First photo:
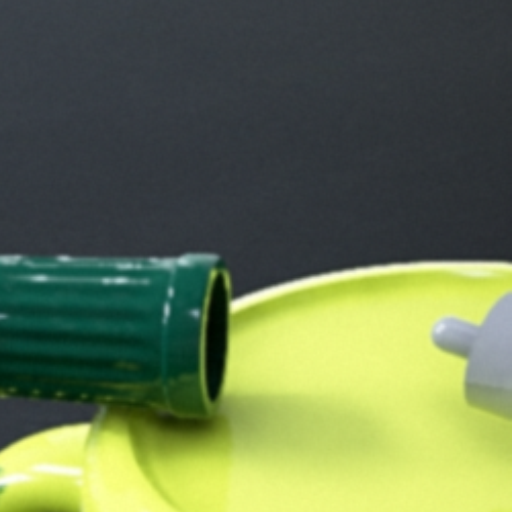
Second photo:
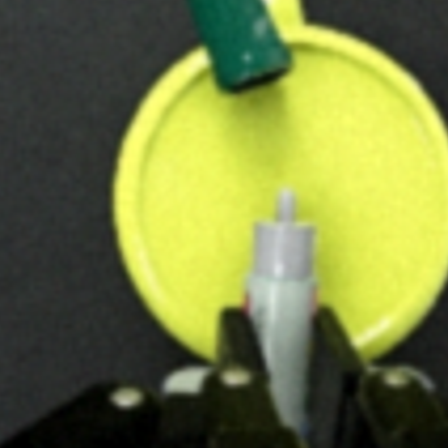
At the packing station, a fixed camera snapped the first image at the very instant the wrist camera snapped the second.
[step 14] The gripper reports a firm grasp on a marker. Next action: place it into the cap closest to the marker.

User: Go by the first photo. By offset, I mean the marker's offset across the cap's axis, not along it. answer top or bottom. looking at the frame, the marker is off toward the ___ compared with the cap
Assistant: top

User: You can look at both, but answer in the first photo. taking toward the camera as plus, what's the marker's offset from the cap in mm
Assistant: +5 mm

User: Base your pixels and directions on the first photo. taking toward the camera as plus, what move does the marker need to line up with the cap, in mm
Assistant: -5 mm

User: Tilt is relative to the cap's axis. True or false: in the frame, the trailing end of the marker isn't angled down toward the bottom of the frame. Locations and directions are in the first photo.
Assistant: False

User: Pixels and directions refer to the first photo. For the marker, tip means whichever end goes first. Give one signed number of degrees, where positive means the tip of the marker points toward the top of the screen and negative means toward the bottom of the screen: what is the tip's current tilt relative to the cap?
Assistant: 15.2

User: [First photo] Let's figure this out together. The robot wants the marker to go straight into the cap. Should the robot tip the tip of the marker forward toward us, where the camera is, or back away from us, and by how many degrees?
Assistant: Forward toward us, 17.3 degrees.
